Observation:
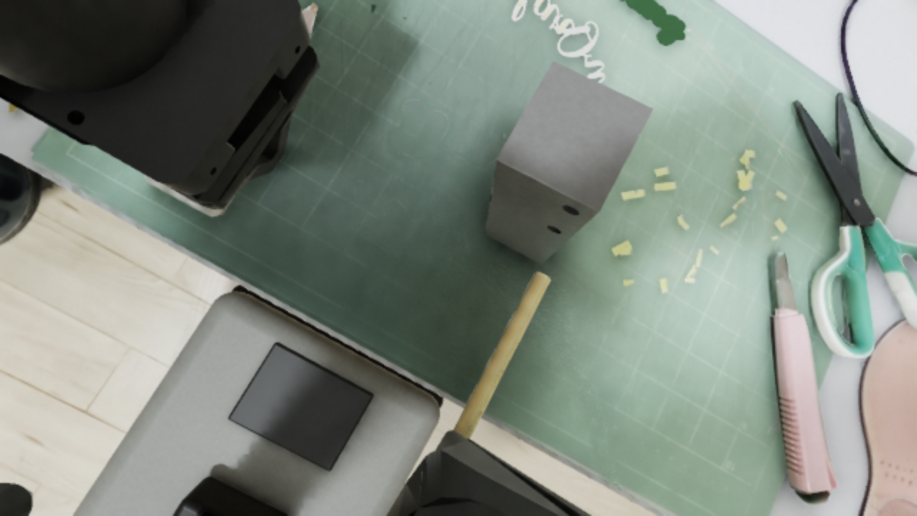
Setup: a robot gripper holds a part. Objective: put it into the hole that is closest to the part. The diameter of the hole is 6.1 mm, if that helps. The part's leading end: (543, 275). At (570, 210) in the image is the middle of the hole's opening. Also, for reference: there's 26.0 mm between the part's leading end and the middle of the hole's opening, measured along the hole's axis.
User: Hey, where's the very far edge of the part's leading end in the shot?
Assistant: (542, 277)

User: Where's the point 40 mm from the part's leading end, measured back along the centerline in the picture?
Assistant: (481, 394)

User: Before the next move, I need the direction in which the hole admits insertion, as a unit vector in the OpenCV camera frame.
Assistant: [0.49, -0.86, 0.14]

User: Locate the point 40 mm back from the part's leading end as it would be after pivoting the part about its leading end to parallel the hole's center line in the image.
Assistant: (480, 393)

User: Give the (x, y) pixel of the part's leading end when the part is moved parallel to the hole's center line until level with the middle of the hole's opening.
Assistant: (581, 204)

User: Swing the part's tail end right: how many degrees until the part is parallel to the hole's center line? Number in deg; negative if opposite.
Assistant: -1

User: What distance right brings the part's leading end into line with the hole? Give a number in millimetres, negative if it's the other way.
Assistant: -2.0

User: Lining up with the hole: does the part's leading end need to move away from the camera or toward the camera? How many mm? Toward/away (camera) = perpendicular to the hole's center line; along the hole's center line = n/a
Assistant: Away, 8.4 mm
